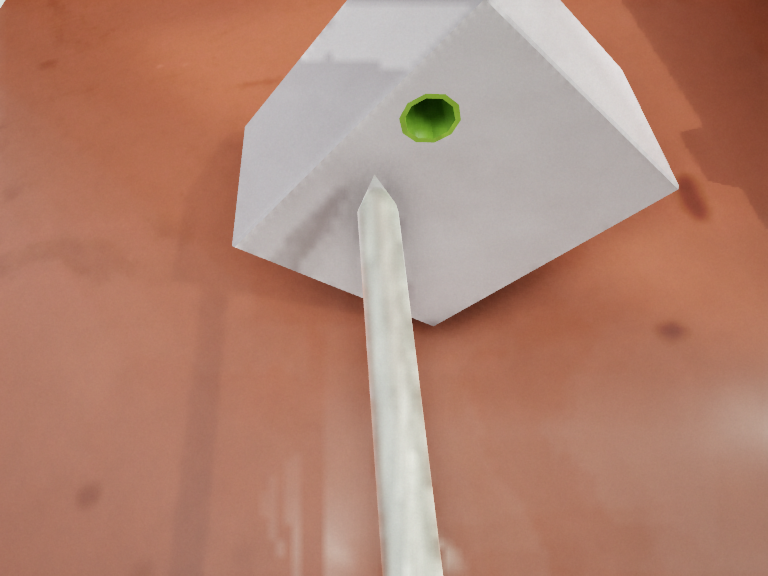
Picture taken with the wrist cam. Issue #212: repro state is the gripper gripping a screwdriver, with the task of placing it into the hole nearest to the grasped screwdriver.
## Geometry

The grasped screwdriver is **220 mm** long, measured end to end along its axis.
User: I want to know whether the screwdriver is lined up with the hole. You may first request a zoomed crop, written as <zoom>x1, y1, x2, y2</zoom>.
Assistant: <zoom>160, 0, 520, 360</zoom>
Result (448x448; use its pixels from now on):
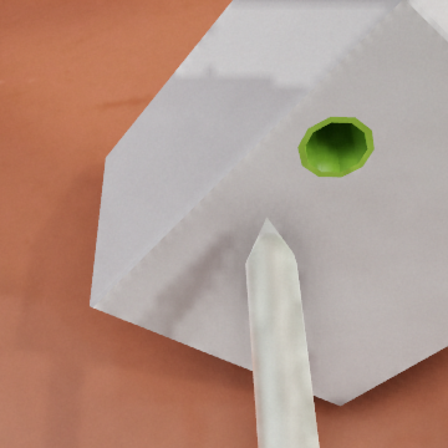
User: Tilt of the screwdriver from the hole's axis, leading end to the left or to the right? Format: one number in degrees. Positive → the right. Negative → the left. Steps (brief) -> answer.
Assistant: Leading end at [266, 216]
10 mm back along its center line: [274, 298]
If it were straight, that would be at [273, 297]
The difference has a component of 1.3 px to the right
At about 11.15 px/mm, that's 1.3 / 11.15 = 0.1 mm
Its back end leans asin(0.1 / 10) = 1° that way, so its leading end points to the left
Answer: -1
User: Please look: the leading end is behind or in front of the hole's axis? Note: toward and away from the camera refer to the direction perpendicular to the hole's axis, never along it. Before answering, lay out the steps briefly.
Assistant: Leading end at [266, 216], hole at [336, 148]
Gap along the axis ≈ 4.2 mm
Pushed straight in, it lands at [264, 186]
Its miss has a component of 28.1 px away from the viewer
Scale that way ≈ 7.88 px/mm
Offset = 28.1 / 7.88 = 3.6 mm
Answer: behind
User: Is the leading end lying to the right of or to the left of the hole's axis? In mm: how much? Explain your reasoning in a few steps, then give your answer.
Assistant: Leading end at [266, 216], hole at [336, 148]
Gap along the axis ≈ 4.2 mm
Pushed straight in, it lands at [264, 186]
Its miss has a component of 75.7 px to the left
Scale that way ≈ 10.19 px/mm
Offset = 75.7 / 10.19 = 7.4 mm
Answer: left, 7.4 mm
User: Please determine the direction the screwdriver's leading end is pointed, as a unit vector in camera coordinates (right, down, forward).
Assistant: [-0.08, -0.84, 0.54]
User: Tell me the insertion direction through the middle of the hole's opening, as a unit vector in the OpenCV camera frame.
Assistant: [-0.07, -0.84, 0.54]
